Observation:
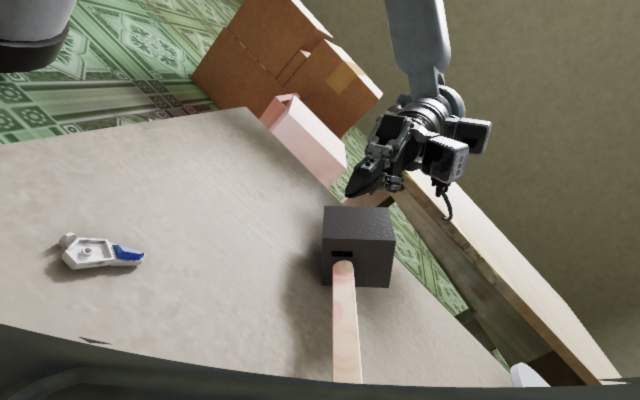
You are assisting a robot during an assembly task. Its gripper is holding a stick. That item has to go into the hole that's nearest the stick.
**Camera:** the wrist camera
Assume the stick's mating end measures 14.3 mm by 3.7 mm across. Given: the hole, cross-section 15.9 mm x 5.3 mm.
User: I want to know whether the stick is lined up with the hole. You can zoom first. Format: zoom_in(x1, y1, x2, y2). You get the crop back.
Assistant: zoom_in(280, 210, 380, 310)
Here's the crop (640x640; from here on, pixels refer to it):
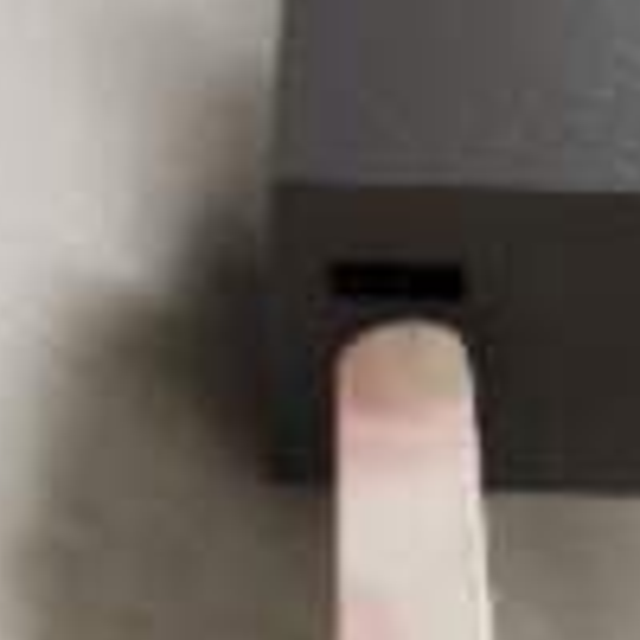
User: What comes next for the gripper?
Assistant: Tilt the stick's back end 2.2° to the far side, pivoting on its leading end. Roll it 11.5° clockwise, as seen from its back end. Shift the stick 1.7 mm to the near side. Then push it straight in.
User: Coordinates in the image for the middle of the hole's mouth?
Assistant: (396,281)
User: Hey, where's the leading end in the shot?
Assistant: (402,334)
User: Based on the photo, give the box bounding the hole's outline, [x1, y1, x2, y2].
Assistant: [326, 260, 467, 301]
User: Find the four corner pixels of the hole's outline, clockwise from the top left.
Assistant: (327,260), (467,265), (464,301), (326,297)
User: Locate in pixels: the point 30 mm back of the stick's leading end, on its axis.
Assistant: (408,525)
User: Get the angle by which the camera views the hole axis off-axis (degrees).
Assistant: 39.4°
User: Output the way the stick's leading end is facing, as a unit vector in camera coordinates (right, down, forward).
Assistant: [0.04, -0.47, 0.88]
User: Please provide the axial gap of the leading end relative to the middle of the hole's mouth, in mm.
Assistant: 7.2 mm
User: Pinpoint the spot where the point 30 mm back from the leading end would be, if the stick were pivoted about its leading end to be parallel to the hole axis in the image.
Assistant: (406,534)
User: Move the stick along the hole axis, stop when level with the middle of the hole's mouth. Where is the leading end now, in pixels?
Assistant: (401,292)
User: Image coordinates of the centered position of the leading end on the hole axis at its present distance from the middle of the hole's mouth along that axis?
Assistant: (397,322)
